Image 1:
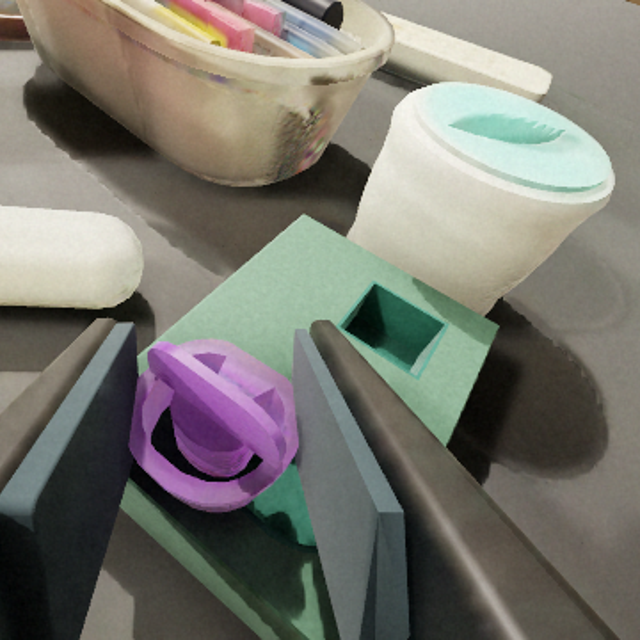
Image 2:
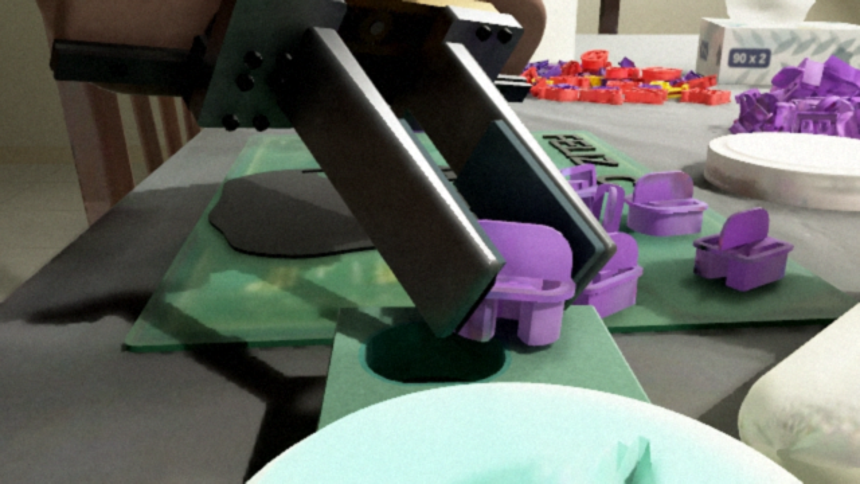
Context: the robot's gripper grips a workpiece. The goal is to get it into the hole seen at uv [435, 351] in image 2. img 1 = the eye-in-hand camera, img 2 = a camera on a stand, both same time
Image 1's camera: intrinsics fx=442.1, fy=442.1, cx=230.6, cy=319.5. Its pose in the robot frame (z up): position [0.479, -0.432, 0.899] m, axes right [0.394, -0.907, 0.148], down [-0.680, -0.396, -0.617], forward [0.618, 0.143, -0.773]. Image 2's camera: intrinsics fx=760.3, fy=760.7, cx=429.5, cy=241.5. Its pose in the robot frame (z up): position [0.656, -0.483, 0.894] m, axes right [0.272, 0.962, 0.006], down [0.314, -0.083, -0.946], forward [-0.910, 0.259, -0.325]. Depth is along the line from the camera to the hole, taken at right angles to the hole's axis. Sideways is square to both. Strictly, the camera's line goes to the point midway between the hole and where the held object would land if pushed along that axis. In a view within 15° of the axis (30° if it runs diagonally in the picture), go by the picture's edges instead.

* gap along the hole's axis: 2 mm
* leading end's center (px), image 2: (501, 324)
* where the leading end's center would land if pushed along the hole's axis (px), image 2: (501, 332)
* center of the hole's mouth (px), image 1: (303, 459)
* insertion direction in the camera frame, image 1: [-0.15, 0.62, 0.77]
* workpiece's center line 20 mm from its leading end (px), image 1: (213, 385)
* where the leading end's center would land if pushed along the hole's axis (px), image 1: (213, 443)
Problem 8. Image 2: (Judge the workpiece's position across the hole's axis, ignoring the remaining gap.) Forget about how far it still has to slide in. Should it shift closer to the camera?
Yes
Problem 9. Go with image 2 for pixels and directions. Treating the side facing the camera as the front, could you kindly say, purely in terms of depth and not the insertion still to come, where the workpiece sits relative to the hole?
Behind it
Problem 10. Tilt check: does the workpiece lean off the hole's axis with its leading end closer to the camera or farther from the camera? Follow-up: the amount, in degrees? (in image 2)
closer, 5°
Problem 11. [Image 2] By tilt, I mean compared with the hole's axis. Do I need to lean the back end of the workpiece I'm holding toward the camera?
Yes.
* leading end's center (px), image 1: (214, 439)
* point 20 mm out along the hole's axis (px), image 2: (436, 262)
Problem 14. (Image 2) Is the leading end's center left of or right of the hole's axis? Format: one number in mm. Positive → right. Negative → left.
14
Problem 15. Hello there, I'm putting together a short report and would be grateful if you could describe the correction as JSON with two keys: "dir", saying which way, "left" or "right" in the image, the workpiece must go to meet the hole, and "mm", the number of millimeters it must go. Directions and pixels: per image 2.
{"dir": "left", "mm": 14}
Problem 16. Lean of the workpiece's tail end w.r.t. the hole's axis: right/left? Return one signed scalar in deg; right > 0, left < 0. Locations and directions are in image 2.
5
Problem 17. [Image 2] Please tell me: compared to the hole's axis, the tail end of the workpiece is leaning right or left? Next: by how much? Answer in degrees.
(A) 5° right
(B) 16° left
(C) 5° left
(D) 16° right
A
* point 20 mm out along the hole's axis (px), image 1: (339, 411)
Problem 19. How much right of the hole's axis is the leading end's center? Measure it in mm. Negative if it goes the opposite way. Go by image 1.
-16
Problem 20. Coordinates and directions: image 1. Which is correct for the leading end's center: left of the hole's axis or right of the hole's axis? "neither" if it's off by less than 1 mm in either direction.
left
